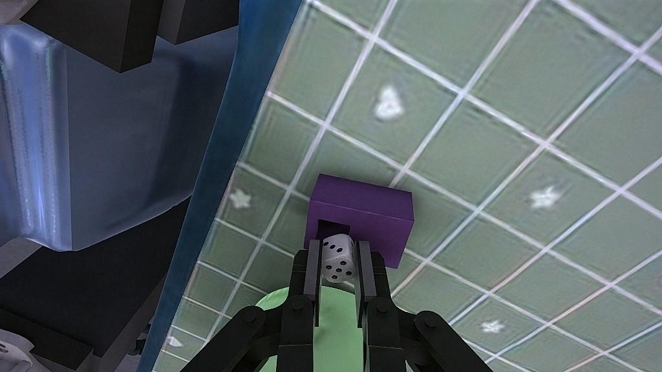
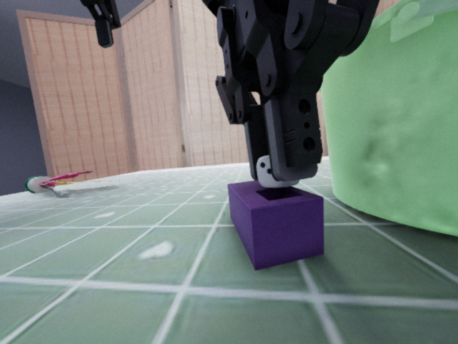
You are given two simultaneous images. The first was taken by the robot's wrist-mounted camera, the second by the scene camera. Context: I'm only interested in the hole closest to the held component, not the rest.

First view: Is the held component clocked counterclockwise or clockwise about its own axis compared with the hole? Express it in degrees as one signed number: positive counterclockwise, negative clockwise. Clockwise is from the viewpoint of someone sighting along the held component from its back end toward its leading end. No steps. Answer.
31

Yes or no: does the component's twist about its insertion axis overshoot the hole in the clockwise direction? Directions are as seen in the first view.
No

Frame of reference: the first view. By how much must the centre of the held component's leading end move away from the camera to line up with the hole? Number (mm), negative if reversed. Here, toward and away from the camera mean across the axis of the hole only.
-4.5

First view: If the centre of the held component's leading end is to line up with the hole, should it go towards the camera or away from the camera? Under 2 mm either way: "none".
Towards

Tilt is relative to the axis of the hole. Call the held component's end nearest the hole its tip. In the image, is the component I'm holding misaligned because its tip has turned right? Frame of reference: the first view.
No

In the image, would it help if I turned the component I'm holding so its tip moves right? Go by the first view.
Yes

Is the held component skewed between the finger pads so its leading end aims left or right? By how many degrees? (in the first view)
0 deg
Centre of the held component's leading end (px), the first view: x=338, y=246
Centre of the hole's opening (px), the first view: x=332, y=235
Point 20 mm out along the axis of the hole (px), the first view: x=325, y=261
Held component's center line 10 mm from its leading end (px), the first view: x=338, y=259
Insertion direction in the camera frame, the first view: [0.15, -0.52, 0.84]
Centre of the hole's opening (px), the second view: x=277, y=193
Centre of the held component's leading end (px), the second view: x=280, y=185
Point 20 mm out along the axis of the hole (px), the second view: x=275, y=155
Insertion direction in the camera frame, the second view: [0.09, 0.99, 0.13]
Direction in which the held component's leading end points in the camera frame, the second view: [0.12, 0.99, -0.01]
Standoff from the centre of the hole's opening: 2.4 mm
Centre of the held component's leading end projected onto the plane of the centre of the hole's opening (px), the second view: x=280, y=189
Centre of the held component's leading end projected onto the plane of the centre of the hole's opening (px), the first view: x=339, y=243
